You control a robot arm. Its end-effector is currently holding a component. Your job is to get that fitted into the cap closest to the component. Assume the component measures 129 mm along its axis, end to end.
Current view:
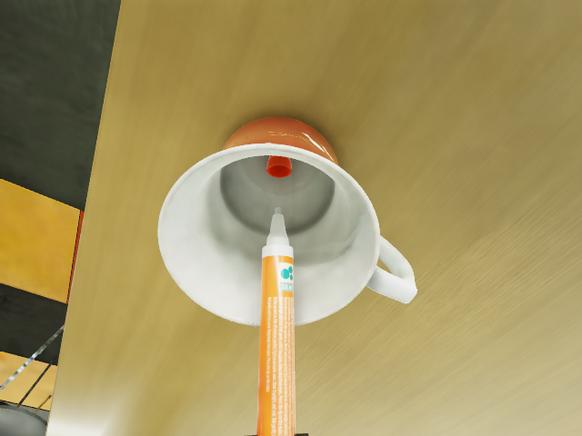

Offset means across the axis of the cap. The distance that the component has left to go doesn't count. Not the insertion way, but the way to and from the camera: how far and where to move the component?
2 mm closer to the camera
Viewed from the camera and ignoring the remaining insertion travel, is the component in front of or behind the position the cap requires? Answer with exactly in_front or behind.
behind
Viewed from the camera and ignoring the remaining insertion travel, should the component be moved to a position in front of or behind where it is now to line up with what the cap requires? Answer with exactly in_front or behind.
in_front
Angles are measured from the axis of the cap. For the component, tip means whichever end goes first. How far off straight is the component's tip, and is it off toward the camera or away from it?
2°, away from the camera
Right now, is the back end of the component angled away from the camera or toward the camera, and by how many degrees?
Toward the camera, 2 degrees
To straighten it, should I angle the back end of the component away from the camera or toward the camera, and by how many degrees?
Away from the camera, 2 degrees
